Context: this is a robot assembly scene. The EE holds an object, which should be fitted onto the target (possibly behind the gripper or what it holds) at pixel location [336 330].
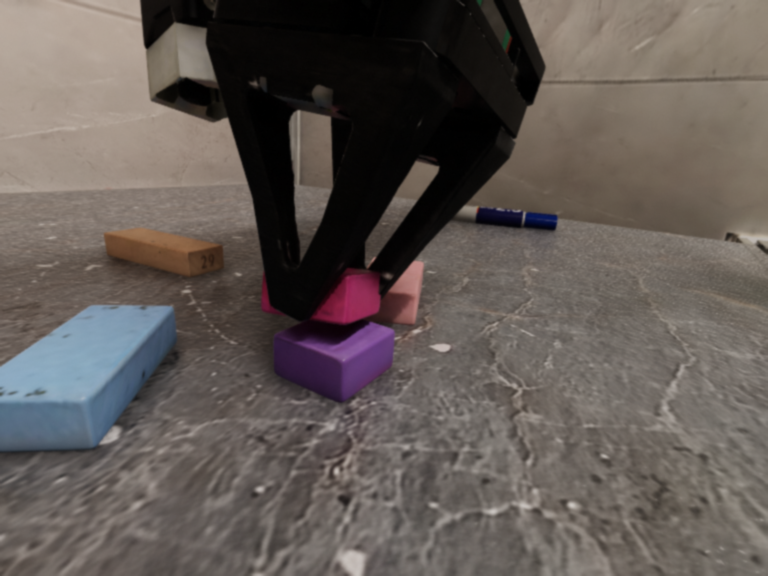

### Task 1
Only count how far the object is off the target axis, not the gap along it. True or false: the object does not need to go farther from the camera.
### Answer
True
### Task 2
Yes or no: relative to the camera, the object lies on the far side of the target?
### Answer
Yes
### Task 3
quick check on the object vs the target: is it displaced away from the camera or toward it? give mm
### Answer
away from the camera, 4.1 mm
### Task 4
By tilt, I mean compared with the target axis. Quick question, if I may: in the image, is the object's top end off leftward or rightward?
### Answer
It is off 3° rightward.
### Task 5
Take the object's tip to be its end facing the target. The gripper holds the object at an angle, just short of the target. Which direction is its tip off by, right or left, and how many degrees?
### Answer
Left, 3 degrees
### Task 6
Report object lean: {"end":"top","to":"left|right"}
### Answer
{"end":"top","to":"right"}
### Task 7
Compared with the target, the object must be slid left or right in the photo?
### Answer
Right
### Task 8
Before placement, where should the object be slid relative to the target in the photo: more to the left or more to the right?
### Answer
It should be slid more to the right.
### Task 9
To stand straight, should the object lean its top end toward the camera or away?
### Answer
toward
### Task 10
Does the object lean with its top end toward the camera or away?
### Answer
away
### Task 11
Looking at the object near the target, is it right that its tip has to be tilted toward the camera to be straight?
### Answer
No
